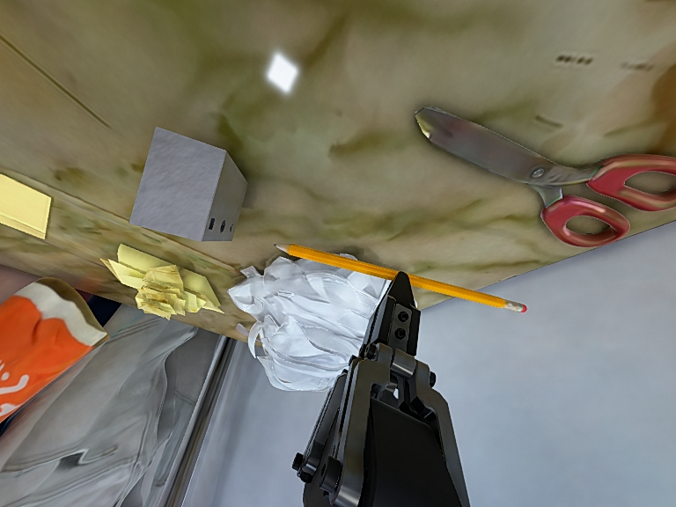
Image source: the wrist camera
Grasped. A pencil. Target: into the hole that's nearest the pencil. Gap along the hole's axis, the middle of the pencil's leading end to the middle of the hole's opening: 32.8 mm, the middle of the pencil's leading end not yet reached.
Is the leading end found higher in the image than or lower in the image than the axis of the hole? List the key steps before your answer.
Leading end at (273, 244), hole at (222, 226)
Gap along the axis ≈ 32.8 mm
Pushed straight in, it lands at (221, 230)
Its miss has a component of 4.6 px down in the image
Scale that way ≈ 1.59 px/mm
Offset = 4.6 / 1.59 = 2.9 mm
=> lower
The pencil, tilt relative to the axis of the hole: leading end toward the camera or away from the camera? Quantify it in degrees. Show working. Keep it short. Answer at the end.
If it were straight, the pencil would be seen about 88° from end-on
It's seen about 80° from end-on
Its tail end leans 88 - 80 = 8° toward the camera, so its leading end points away from the camera
=> away, 8 deg
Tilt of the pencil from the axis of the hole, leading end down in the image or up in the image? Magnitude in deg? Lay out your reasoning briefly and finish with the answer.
Leading end at (273, 244)
50 mm back along its center line: (346, 263)
If it were straight, that would be at (343, 263)
The difference has a component of 0.8 px up in the image
At about 1.43 px/mm, that's 0.8 / 1.43 = 0.6 mm
Its tail end leans asin(0.6 / 50) = 1° that way, so its leading end points down in the image
=> down, 1 deg
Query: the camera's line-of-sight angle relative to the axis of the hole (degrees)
76 deg
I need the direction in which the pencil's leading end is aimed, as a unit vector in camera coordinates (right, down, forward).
[-0.96, -0.25, -0.10]
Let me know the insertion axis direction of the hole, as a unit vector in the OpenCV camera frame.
[-0.94, -0.26, -0.23]
